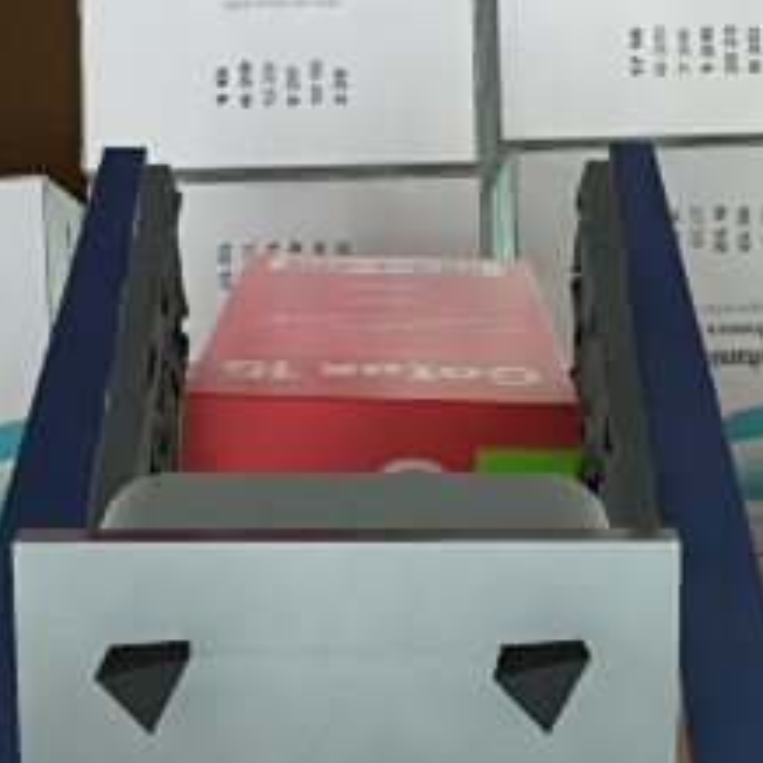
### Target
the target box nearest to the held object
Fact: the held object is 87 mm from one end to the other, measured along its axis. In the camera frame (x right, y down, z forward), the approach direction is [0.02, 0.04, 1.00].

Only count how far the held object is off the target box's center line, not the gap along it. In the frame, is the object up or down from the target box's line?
It's down from the line in the frame.
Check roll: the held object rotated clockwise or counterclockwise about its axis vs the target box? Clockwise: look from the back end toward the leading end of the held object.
clockwise
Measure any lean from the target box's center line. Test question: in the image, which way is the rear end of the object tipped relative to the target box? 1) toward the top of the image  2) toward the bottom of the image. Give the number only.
2
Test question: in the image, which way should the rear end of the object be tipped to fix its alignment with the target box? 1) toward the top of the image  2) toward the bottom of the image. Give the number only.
1
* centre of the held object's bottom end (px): (383, 420)
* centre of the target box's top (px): (289, 386)
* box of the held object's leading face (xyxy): [240, 251, 529, 585]
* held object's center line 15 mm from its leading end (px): (382, 447)
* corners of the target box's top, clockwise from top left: (85, 181), (484, 172), (494, 593), (92, 601)
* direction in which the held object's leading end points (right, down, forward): [0.03, -0.17, 0.99]
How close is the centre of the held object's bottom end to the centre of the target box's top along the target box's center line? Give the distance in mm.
Can't tell exactly from nearly end-on: about 76 to 115 mm. A look from the side would help.
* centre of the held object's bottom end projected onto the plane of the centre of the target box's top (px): (381, 425)
